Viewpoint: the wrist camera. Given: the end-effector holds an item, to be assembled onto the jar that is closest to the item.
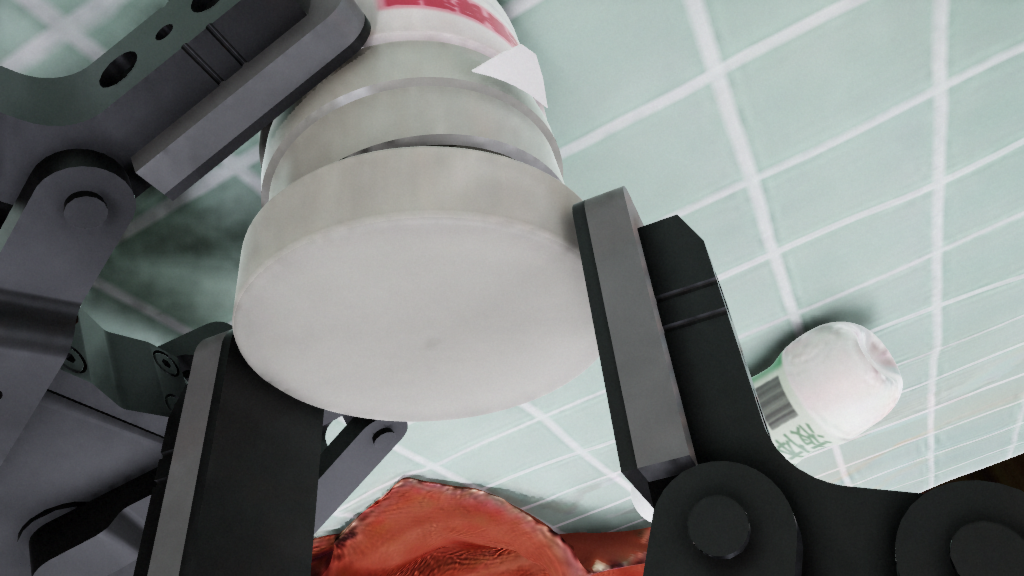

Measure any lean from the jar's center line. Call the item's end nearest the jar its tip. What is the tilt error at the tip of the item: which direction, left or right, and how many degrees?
Right, 7°

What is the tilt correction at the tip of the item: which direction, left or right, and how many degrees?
Left, 7°

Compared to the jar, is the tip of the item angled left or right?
Right.

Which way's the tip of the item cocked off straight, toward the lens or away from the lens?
Toward

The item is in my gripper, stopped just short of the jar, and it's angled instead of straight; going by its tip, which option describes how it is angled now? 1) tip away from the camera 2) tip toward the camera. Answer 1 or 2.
2
